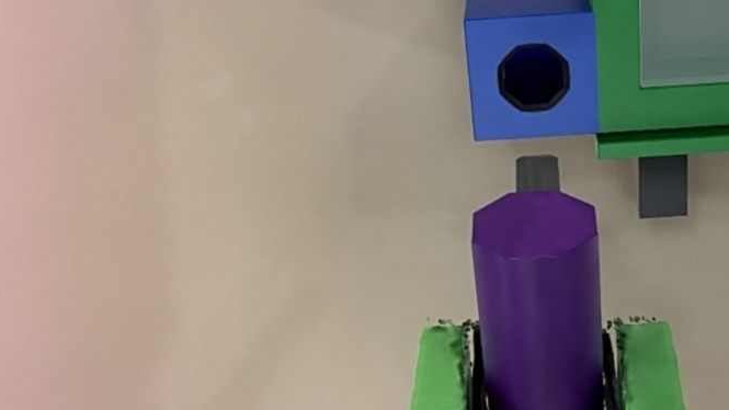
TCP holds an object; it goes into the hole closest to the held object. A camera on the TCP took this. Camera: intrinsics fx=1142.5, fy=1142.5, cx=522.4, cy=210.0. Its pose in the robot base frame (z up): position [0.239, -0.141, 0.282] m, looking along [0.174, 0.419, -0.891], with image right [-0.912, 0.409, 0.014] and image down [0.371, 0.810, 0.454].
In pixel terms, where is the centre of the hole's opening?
[533, 78]
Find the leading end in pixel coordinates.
[537, 168]
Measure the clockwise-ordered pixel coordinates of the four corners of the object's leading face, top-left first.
[517, 153], [554, 151], [556, 183], [520, 185]
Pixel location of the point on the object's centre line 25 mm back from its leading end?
[540, 239]
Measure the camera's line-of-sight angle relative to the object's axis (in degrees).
29
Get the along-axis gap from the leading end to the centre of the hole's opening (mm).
34.9
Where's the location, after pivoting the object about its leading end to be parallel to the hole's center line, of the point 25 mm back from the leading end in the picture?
[540, 230]
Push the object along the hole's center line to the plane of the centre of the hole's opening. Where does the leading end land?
[533, 101]
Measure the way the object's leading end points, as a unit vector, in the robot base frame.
[-0.03, -0.06, -1.00]
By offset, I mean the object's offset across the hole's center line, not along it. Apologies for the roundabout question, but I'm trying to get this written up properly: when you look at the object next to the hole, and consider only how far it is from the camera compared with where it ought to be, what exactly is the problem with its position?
It's too far from the camera
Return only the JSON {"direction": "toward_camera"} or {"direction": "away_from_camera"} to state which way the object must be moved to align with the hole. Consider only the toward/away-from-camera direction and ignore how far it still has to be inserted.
{"direction": "toward_camera"}
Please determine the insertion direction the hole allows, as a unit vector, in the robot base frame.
[0.00, 0.00, -1.00]
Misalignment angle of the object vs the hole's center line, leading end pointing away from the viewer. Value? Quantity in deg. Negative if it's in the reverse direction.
-4
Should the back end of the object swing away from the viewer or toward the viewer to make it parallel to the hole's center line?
Toward
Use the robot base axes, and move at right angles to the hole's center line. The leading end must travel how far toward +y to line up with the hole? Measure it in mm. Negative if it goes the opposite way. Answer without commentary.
-4.8
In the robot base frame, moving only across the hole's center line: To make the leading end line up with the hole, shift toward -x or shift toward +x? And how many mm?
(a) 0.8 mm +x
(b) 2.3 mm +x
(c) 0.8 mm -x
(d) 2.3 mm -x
d
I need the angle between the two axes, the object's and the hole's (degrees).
4
